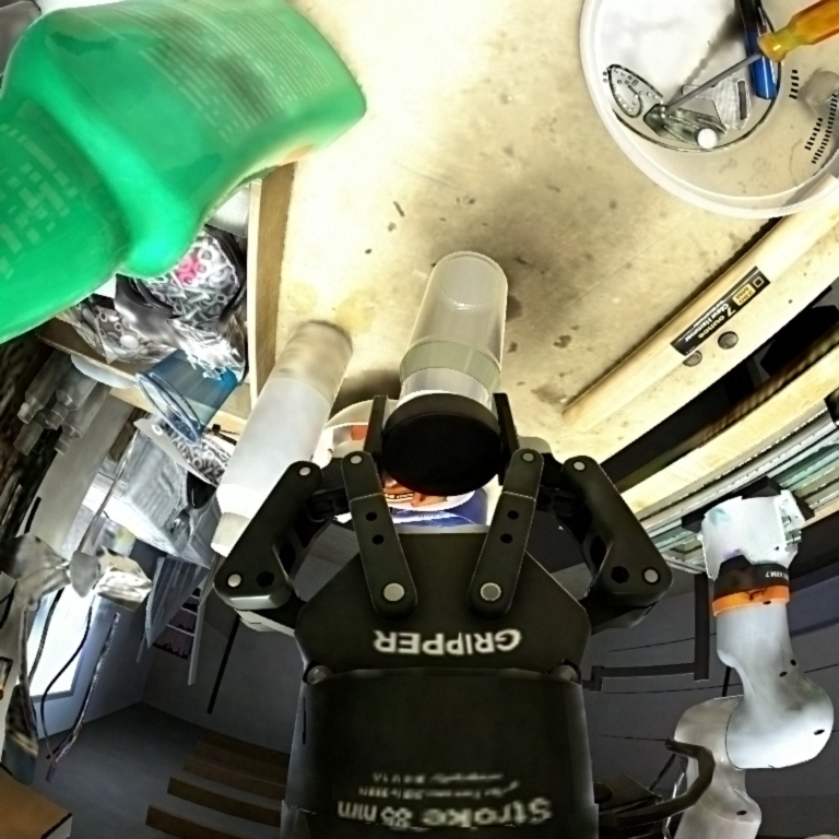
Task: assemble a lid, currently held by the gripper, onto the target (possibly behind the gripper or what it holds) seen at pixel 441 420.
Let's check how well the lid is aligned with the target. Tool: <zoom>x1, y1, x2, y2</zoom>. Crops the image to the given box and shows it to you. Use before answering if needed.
<zoom>370, 340, 540, 510</zoom>
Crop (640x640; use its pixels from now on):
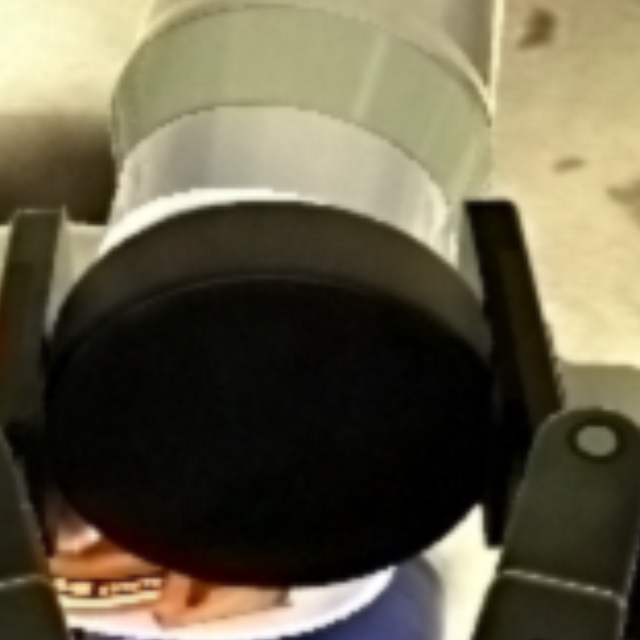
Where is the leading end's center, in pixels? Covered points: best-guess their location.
(272, 375)
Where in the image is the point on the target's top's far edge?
(249, 393)
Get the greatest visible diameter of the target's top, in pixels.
351 px
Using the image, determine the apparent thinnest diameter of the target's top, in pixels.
203 px
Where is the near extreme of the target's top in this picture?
(289, 191)
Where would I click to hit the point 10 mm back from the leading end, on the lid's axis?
(271, 439)
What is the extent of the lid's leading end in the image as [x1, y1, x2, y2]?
[50, 197, 496, 521]
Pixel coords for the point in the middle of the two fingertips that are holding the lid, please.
(269, 254)
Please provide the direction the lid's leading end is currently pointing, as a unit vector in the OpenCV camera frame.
[0.06, -0.66, 0.75]
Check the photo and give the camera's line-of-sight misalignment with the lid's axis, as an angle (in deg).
44°
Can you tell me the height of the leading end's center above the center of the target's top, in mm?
10 mm
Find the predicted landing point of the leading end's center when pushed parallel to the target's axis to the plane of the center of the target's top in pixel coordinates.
(286, 307)
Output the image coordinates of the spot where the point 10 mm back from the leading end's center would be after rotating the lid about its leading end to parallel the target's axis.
(257, 451)
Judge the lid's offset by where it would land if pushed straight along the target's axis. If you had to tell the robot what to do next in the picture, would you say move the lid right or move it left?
I'd say move it left.
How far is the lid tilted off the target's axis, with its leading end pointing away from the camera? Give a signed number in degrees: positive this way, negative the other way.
14
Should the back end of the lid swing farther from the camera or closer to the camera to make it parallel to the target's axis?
farther
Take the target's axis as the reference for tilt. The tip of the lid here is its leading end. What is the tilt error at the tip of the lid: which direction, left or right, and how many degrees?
Left, 7°
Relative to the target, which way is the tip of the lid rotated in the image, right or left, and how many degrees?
Left, 7 degrees
